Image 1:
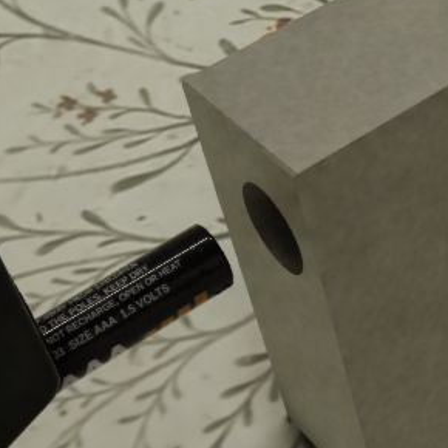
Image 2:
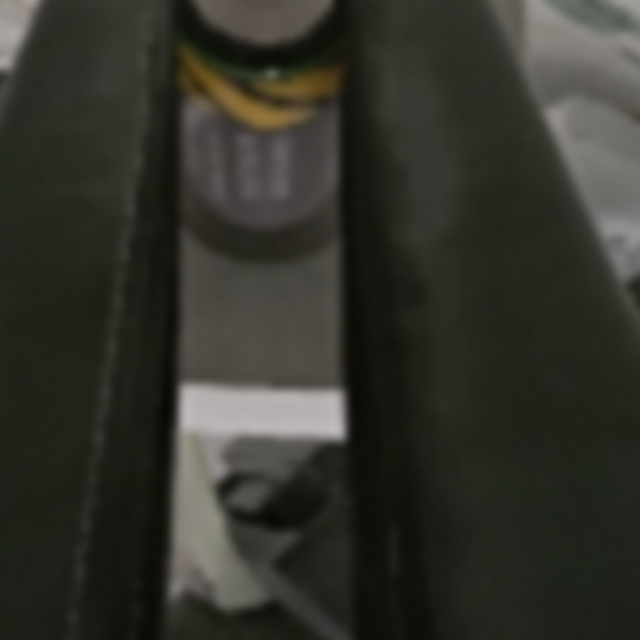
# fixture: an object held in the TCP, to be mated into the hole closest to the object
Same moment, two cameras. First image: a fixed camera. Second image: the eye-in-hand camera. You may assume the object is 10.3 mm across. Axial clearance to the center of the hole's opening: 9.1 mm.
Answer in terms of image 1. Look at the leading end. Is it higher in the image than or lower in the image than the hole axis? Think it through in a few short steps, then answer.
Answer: Leading end at [217, 252], hole at [272, 228]
Gap along the axis ≈ 9.1 mm
Pushed straight in, it lands at [270, 220]
Its miss has a component of 7.7 px up in the image
Scale that way ≈ 6.89 px/mm
Offset = 7.7 / 6.89 = 1.1 mm
Answer: higher
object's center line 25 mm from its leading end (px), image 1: [63, 345]
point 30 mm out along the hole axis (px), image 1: [92, 336]
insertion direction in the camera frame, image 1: [0.81, -0.47, 0.35]
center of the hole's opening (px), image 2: [266, 163]
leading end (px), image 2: [264, 158]
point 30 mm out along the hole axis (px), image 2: [266, 62]
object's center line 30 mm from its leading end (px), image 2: [264, 44]
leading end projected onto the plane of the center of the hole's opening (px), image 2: [264, 183]
